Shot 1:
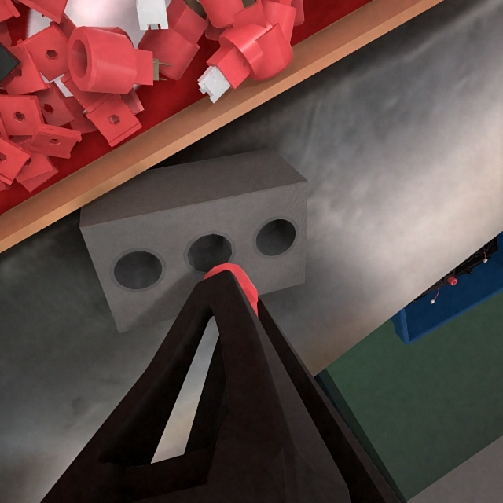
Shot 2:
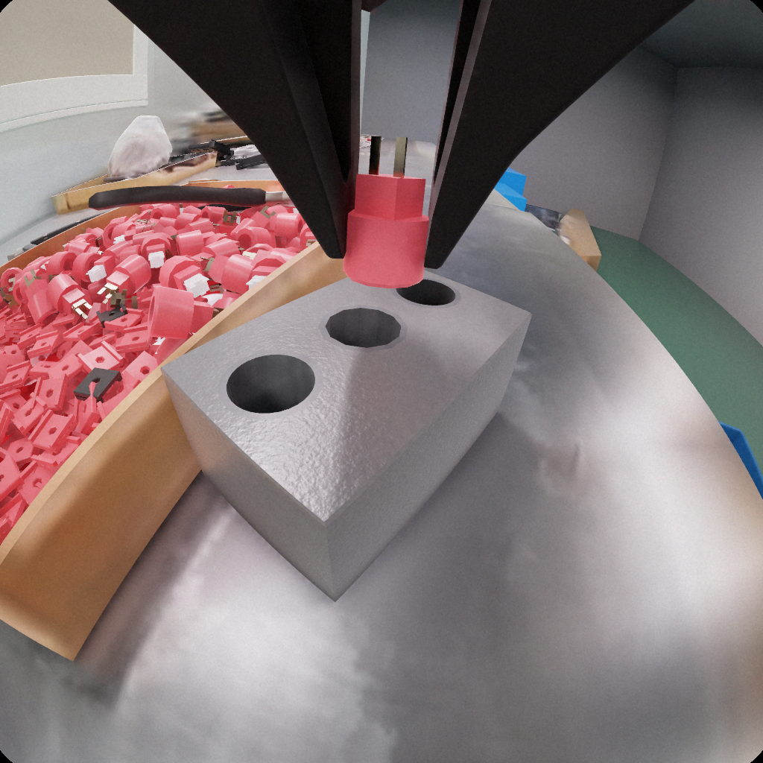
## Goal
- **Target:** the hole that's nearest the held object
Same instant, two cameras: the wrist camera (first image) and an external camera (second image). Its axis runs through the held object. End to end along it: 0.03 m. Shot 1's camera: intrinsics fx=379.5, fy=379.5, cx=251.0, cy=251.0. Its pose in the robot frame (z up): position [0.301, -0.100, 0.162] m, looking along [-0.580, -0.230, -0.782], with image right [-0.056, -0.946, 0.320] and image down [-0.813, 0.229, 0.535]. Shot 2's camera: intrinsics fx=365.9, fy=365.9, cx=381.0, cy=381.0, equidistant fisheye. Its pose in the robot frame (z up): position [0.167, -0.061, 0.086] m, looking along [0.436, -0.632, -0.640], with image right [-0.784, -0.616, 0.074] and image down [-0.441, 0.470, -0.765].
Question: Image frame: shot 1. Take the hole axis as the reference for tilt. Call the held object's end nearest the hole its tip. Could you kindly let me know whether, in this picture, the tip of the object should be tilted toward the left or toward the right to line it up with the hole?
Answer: The tip should be tilted toward the right.
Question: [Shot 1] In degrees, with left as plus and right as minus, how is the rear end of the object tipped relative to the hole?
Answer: -4°
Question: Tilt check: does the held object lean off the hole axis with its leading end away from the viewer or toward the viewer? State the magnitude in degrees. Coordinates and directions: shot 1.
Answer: 2° away
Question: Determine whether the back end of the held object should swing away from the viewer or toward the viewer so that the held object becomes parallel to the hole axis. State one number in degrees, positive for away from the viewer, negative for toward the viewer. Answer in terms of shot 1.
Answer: +2
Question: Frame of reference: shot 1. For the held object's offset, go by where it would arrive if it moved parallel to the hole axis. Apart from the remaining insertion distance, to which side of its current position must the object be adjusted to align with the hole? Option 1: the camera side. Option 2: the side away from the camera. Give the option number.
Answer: 1
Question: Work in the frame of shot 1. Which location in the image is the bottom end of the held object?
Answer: (223, 281)
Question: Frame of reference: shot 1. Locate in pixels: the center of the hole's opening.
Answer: (210, 253)
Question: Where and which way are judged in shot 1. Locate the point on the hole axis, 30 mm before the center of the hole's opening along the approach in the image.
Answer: (231, 302)
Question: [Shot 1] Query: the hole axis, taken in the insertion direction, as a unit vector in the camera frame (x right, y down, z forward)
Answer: [-0.32, -0.54, 0.78]
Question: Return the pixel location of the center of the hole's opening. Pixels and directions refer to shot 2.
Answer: (363, 326)
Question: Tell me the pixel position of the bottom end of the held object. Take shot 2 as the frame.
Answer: (383, 275)
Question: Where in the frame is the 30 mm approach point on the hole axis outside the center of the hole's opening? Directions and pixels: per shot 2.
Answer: (371, 200)
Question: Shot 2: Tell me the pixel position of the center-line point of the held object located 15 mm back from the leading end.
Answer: (389, 207)
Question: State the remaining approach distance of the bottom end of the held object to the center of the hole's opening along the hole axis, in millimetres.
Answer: 14 mm
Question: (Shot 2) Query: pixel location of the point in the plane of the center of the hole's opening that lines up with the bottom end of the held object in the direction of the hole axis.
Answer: (378, 330)
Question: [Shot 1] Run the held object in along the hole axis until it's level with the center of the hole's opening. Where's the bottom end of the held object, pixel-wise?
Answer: (214, 260)
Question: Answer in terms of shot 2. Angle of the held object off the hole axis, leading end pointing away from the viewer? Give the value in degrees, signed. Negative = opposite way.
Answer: -5
